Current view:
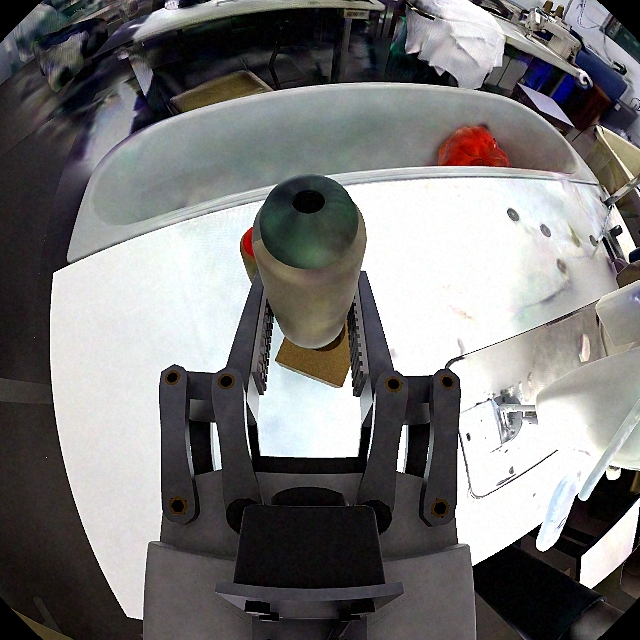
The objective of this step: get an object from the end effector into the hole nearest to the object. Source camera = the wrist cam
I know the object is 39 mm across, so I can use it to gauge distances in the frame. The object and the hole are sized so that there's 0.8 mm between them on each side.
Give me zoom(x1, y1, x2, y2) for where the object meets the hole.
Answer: zoom(210, 130, 490, 410)
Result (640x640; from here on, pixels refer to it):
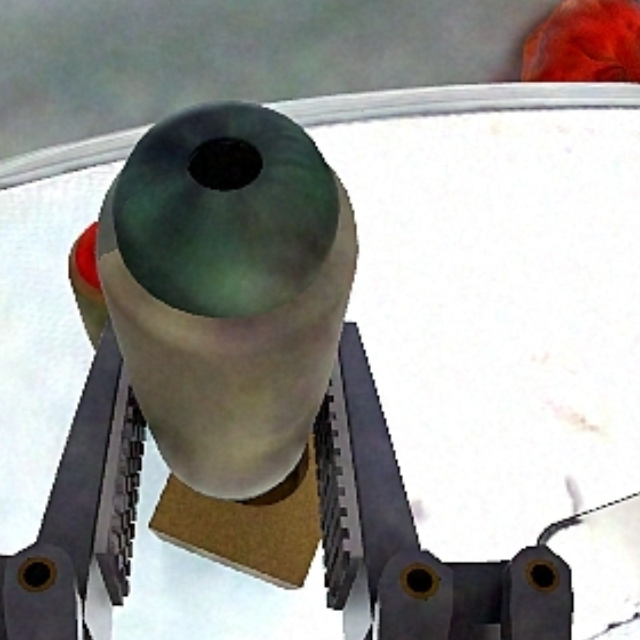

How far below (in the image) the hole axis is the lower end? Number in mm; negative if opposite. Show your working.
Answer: Lower end at [231, 431], hole at [257, 454]
Gap along the axis ≈ 81.9 mm
Pushed straight in, it lands at [227, 484]
Its miss has a component of 30.4 px down in the image
Scale that way ≈ 2.54 px/mm
Offset = 30.4 / 2.54 = 12.0 mm
Answer: 12.0

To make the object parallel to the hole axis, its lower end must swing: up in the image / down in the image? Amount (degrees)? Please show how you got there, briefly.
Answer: Lower end at [231, 431]
50 mm back along its center line: [229, 367]
If it were straight, that would be at [236, 365]
The difference has a component of 1.2 px down in the image
At about 4.87 px/mm, that's 1.2 / 4.87 = 0.2 mm
Its upper end leans asin(0.2 / 50) = 0° that way
Answer: 0°

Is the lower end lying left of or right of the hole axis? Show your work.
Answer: Lower end at [231, 431], hole at [257, 454]
Gap along the axis ≈ 81.9 mm
Pushed straight in, it lands at [227, 484]
Its miss has a component of 30.1 px left
Scale that way ≈ 2.59 px/mm
Offset = 30.1 / 2.59 = 11.6 mm
Answer: left
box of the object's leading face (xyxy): [161, 365, 301, 500]
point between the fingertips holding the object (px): [231, 364]
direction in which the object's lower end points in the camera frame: [-0.02, 0.24, 0.97]
